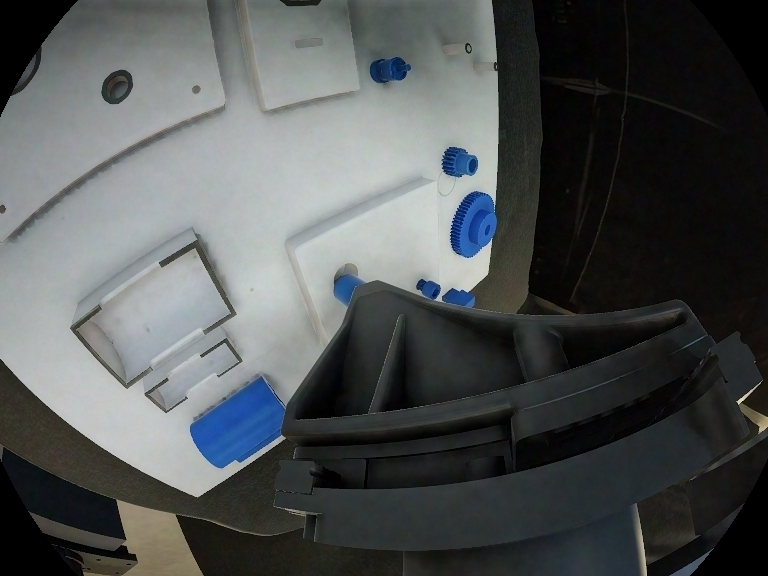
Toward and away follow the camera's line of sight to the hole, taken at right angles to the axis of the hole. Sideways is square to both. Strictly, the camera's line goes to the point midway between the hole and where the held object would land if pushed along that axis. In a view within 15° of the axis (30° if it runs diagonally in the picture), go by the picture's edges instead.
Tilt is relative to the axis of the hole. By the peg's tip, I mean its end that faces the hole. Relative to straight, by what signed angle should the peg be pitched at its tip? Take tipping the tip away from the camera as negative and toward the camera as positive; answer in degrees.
+10.7°
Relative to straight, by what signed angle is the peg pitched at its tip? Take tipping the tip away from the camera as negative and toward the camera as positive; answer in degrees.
-10.7°
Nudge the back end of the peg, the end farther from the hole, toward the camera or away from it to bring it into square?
Away from it
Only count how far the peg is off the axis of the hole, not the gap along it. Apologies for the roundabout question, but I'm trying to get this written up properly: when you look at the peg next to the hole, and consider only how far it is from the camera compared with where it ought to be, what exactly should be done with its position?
Move it farther from the camera
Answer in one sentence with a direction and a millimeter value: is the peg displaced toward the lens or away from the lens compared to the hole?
It is displaced 5.7 mm toward the lens.
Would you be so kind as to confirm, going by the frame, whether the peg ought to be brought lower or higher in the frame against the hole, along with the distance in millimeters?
Higher, 4.8 mm
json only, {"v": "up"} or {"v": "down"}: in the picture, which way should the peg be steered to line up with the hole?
{"v": "up"}
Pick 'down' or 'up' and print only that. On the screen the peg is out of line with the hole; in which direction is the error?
down
